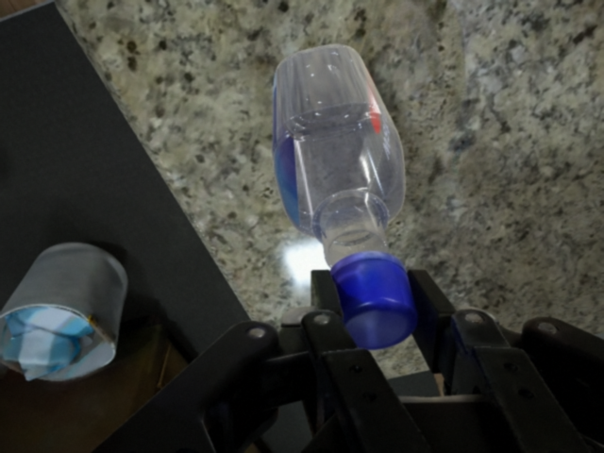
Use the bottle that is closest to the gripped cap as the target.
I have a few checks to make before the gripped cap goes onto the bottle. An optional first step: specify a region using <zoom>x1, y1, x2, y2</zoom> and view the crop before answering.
<zoom>260, 170, 450, 360</zoom>
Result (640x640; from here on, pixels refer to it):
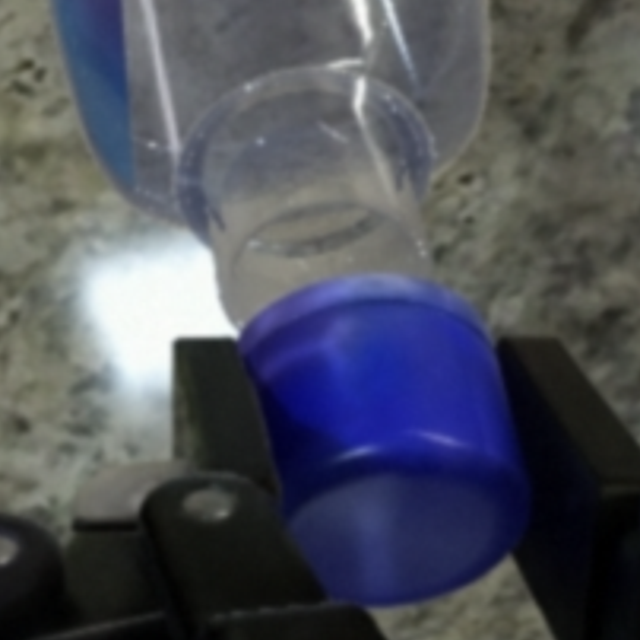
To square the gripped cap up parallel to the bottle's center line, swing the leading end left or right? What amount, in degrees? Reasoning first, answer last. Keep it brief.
Leading end at (357, 365)
20 mm back along its center line: (385, 512)
If it were straight, that would be at (388, 503)
The difference has a component of 4.5 px left
At about 9.67 px/mm, that's 4.5 / 9.67 = 0.5 mm
Its tail end leans asin(0.5 / 20) = 1° that way, so its leading end points right
So: left, 1°
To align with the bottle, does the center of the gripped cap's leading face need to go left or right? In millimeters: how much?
left, 1.5 mm
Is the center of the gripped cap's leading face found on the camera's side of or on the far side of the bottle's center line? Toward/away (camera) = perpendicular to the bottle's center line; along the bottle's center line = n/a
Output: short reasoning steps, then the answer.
Leading end at (357, 365), bottle at (325, 279)
Gap along the axis ≈ 7.9 mm
Pushed straight on, it lands at (347, 318)
Its miss has a component of 43.1 px away from the camera
Scale that way ≈ 6.25 px/mm
Offset = 43.1 / 6.25 = 6.9 mm
So: far side
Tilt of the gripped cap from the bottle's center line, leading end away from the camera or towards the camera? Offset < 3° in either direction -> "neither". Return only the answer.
towards
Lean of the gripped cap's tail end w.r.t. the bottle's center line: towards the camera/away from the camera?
away
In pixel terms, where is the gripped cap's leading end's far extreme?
(375, 446)
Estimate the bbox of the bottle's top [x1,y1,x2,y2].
[217, 193, 433, 357]
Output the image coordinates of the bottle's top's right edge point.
(433, 256)
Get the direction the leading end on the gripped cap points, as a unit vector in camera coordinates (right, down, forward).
[-0.04, -0.67, 0.74]
